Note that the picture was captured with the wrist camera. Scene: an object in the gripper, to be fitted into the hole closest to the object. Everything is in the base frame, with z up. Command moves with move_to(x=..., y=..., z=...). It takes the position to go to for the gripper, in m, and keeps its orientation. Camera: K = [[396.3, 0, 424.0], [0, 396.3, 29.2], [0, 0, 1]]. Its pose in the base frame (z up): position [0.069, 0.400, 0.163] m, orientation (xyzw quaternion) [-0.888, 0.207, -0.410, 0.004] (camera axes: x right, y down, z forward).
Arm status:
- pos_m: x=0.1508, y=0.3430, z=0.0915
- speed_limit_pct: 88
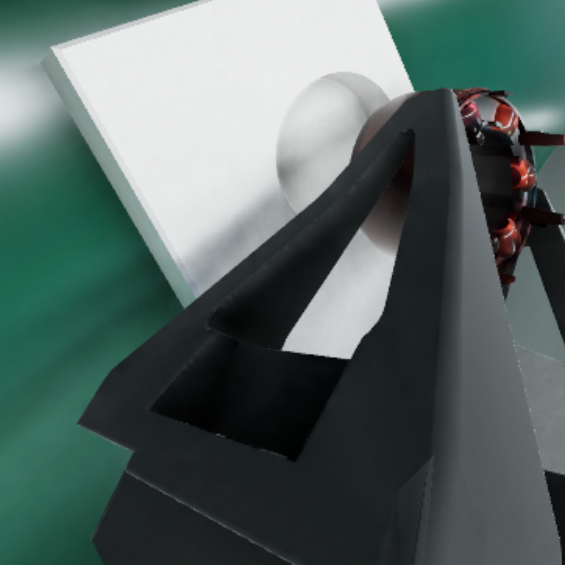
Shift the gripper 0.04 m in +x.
move_to(x=0.1908, y=0.3430, z=0.0915)

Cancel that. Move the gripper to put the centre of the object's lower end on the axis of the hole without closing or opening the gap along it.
move_to(x=0.1454, y=0.3550, z=0.0915)
